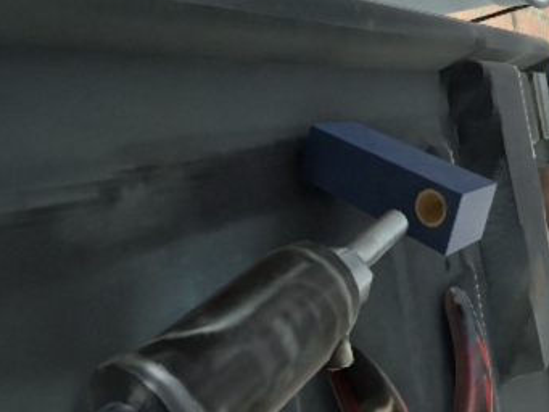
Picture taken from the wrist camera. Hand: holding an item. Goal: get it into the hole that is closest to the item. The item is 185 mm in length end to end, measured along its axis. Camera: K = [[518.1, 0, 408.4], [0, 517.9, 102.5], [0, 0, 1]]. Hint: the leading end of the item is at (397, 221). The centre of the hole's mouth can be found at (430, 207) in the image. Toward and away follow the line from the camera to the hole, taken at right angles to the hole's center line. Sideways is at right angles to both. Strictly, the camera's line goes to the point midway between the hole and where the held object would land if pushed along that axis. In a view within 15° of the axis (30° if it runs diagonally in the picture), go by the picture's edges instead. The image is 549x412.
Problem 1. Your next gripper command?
Tilt the item's tail end 13 degrees toward the top of the picture, pivoting on its leading end. Move the item 2.3 mm to the near side. Then guide it straight in.

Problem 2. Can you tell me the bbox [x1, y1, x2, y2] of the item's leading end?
[385, 208, 408, 233]

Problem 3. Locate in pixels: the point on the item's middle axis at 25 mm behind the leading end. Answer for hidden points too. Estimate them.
(346, 264)

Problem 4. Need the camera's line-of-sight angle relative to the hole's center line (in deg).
33

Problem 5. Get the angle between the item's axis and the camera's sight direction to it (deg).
39

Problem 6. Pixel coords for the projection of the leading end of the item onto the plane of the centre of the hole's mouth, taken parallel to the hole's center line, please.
(425, 211)

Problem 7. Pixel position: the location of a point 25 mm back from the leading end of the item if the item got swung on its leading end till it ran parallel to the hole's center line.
(336, 241)

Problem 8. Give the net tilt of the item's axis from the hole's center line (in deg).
13
